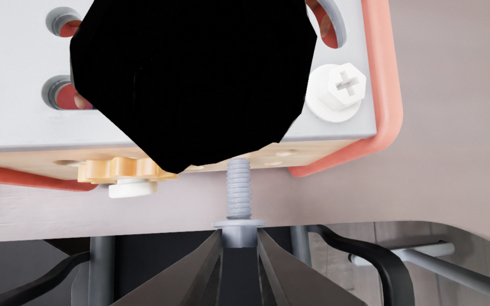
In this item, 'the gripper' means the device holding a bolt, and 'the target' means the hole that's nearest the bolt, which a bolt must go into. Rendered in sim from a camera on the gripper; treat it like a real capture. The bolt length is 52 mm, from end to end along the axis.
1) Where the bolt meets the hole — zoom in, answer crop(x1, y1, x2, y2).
crop(170, 120, 310, 260)
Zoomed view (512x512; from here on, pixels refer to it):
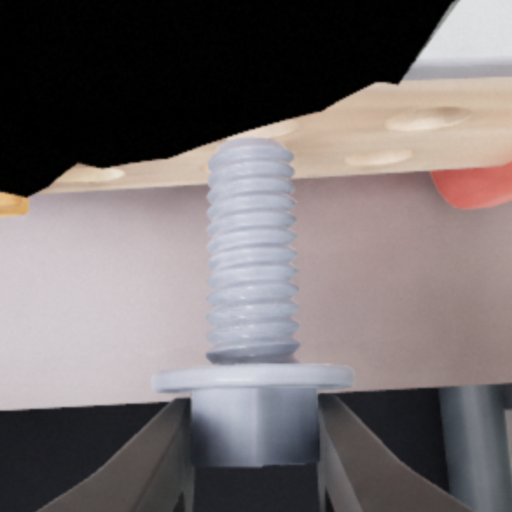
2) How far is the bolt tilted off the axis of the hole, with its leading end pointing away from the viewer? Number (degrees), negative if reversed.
7
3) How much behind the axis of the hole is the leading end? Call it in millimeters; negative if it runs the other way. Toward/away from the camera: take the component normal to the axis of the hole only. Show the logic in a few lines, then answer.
Leading end at (253, 149), hole at (252, 128)
Gap along the axis ≈ 4.9 mm
Pushed straight in, it lands at (251, 123)
Its miss has a component of 5.4 px toward the viewer
Scale that way ≈ 1.36 px/mm
Offset = 5.4 / 1.36 = 4.0 mm
=> -4.0
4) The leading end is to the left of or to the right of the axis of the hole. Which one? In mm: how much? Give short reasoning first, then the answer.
Leading end at (253, 149), hole at (252, 128)
Gap along the axis ≈ 4.9 mm
Pushed straight in, it lands at (251, 123)
Its miss has a component of 1.1 px to the left
Scale that way ≈ 5.31 px/mm
Offset = 1.1 / 5.31 = 0.2 mm
=> 0.2 mm left
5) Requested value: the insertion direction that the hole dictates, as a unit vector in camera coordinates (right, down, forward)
[-0.09, -0.96, 0.26]
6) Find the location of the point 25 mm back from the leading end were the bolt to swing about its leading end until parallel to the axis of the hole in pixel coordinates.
(264, 288)
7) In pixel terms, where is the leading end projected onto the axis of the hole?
(254, 153)
